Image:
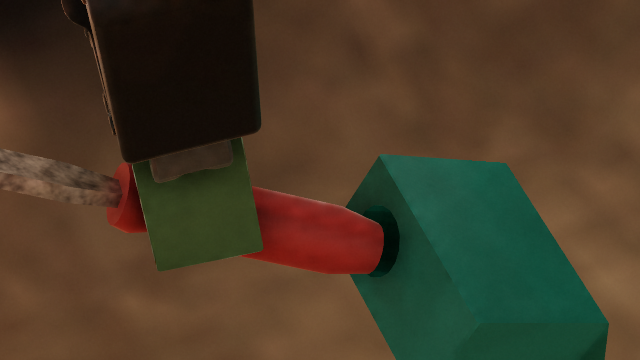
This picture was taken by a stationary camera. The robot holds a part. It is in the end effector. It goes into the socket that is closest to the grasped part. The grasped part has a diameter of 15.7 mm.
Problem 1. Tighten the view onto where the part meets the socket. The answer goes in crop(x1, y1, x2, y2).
crop(230, 130, 460, 360)
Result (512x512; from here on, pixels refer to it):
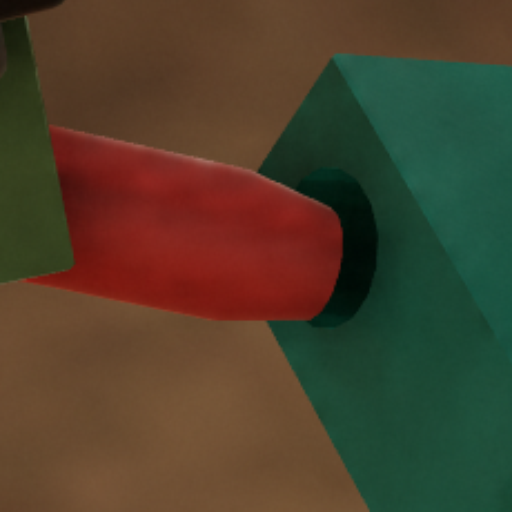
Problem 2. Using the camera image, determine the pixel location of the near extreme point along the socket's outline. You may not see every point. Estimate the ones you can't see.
(378, 249)
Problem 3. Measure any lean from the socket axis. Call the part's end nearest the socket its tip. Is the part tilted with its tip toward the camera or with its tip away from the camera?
It's tilted 12° with its tip toward the camera.
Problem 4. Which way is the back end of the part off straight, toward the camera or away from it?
Away from the camera, by 12°.
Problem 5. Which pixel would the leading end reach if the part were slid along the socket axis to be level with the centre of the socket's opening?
(347, 264)
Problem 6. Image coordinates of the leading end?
(315, 263)
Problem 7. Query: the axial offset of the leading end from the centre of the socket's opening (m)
0.0042 m
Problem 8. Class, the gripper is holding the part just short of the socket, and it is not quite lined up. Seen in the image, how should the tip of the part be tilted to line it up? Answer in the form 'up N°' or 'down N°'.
up 9°
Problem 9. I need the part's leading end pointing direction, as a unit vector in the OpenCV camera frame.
[0.89, 0.20, 0.40]
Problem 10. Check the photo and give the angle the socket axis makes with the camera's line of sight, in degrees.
52 deg
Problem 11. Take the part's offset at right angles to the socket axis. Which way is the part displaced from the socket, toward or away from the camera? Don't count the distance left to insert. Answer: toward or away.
toward
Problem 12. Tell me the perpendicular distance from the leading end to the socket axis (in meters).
0.0039 m
